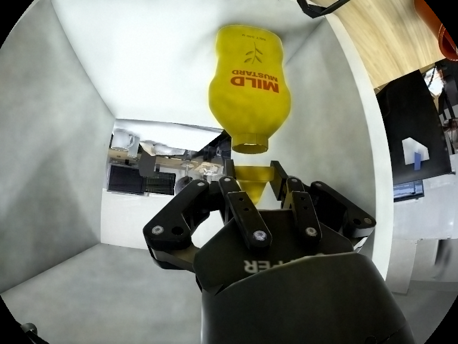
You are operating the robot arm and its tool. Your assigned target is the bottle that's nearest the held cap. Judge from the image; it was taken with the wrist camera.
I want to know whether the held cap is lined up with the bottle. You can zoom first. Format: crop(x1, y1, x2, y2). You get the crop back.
crop(200, 130, 300, 230)
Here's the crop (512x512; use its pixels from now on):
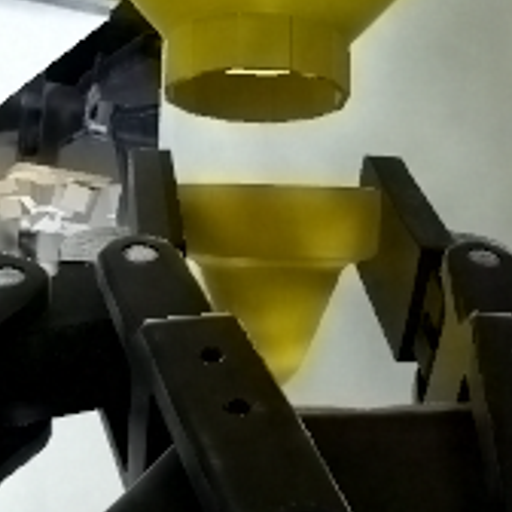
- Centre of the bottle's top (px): [256, 98]
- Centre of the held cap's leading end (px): [272, 186]
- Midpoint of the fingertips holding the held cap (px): [261, 198]
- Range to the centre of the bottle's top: 15.9 cm
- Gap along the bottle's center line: 14 mm
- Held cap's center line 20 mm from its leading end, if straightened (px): [269, 300]
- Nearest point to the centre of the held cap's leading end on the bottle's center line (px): [254, 177]
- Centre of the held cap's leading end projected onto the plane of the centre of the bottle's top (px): [273, 110]
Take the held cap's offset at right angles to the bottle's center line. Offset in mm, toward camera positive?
-7 mm
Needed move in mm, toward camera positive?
7 mm
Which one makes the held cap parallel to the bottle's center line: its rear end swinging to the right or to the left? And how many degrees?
0°
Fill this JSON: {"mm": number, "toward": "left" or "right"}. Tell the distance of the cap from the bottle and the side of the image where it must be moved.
{"mm": 3, "toward": "left"}
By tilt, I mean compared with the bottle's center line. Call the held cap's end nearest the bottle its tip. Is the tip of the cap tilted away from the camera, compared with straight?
No
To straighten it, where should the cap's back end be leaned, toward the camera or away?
It should be leaned toward the camera.
